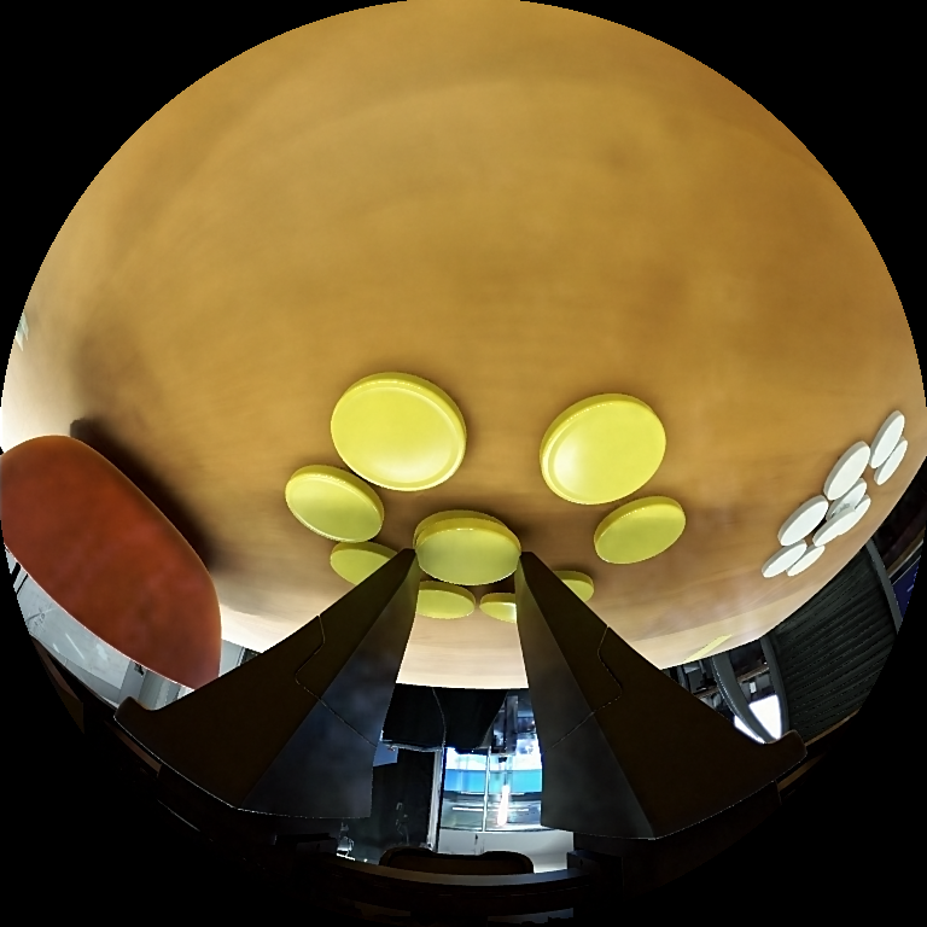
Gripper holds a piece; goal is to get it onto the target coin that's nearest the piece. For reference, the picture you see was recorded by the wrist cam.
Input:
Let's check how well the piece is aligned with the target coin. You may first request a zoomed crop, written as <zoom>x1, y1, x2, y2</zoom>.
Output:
<zoom>360, 440, 550, 630</zoom>
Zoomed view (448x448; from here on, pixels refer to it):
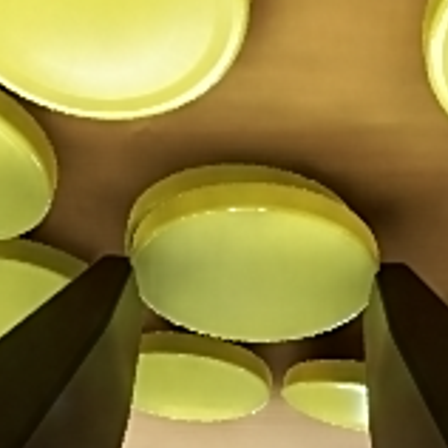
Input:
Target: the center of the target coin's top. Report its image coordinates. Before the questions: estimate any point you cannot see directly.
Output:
(241, 262)
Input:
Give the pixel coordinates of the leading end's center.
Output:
(254, 258)
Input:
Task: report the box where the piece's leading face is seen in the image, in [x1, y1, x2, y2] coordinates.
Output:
[133, 179, 376, 318]
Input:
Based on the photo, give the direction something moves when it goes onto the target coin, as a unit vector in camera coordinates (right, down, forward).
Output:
[0.06, -0.66, 0.75]
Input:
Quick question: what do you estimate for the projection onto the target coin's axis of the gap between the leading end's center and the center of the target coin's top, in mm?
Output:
1.1 mm
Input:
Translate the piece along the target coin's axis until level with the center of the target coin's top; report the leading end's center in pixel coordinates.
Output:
(255, 250)
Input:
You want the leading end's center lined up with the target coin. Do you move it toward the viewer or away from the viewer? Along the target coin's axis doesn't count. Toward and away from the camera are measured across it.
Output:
away
